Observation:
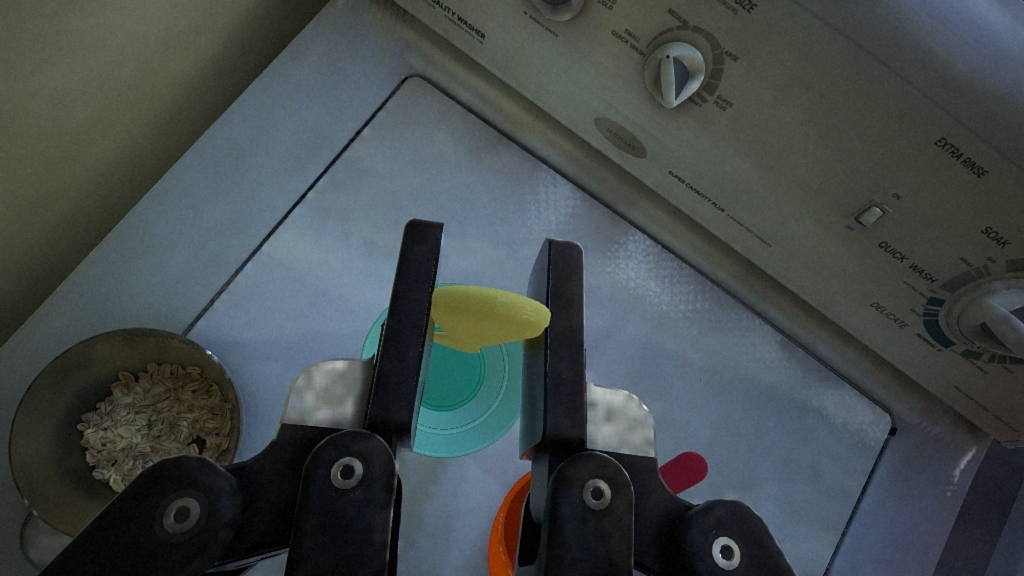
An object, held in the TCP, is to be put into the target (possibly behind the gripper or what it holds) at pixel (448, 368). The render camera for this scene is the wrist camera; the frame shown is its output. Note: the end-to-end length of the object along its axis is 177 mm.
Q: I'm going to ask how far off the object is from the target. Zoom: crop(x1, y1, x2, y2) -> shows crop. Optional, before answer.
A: crop(260, 240, 580, 560)
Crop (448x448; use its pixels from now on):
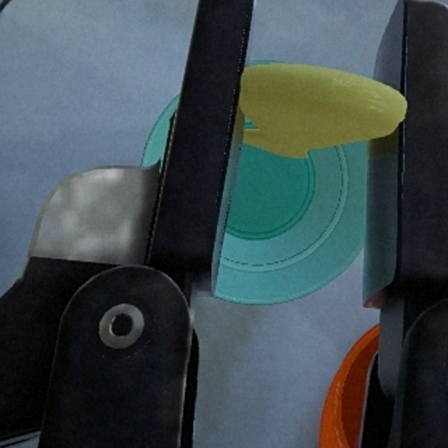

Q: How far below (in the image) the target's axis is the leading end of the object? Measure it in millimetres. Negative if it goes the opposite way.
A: -8.1

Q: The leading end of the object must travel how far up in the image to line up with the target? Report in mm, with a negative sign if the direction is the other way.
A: -8.1

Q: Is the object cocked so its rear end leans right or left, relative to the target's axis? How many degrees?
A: left, 1°

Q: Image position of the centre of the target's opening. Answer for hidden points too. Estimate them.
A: (264, 179)

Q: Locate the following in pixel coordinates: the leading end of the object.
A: (289, 155)

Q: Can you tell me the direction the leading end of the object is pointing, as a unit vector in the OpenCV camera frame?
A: [-0.13, 0.16, 0.98]

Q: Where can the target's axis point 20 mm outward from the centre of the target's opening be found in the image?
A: (265, 179)

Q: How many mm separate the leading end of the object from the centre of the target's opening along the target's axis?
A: Hard to tell from nearly end-on: about 0 to 18 mm. A side view would help.

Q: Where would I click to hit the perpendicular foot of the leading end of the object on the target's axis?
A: (264, 179)

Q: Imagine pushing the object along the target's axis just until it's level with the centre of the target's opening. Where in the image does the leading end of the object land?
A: (288, 156)
